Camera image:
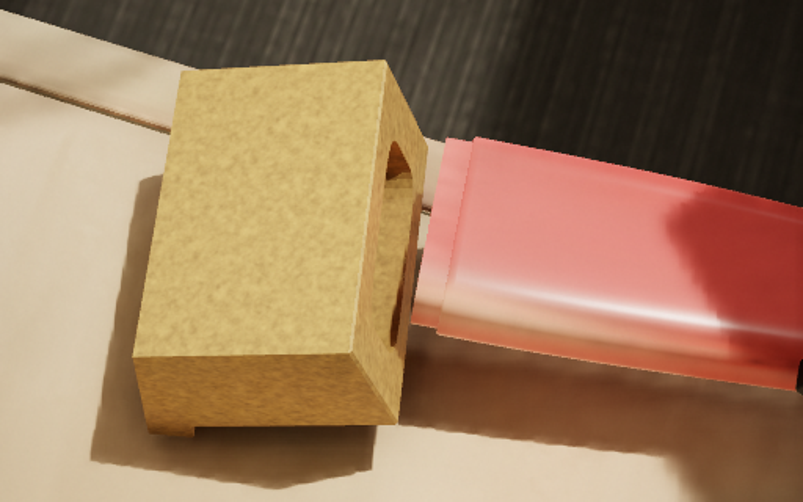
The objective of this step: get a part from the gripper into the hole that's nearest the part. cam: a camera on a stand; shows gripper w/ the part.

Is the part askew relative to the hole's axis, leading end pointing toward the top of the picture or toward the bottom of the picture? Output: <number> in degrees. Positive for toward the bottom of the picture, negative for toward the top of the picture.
-12.5
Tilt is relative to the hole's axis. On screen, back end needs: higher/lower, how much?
Higher, 12.5°
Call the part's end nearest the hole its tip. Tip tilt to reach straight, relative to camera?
15.6° away from the camera.
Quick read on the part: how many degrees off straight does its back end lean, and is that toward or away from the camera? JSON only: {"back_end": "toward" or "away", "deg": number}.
{"back_end": "away", "deg": 15.6}
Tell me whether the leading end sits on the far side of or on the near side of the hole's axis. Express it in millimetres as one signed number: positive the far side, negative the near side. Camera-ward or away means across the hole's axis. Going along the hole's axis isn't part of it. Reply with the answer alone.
1
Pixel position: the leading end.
(427, 229)
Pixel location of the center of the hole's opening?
(393, 246)
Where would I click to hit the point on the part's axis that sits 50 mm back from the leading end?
(649, 271)
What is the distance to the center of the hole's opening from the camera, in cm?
50.3 cm
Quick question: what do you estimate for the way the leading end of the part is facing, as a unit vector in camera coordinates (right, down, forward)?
[-0.98, -0.19, 0.00]
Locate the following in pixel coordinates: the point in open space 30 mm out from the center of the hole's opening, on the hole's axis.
(525, 242)
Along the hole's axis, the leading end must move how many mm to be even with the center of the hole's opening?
8 mm
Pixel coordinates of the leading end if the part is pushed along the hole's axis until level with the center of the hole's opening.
(394, 230)
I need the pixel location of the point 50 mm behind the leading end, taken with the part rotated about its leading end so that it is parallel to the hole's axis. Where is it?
(651, 222)
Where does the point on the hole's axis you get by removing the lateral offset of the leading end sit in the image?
(426, 245)
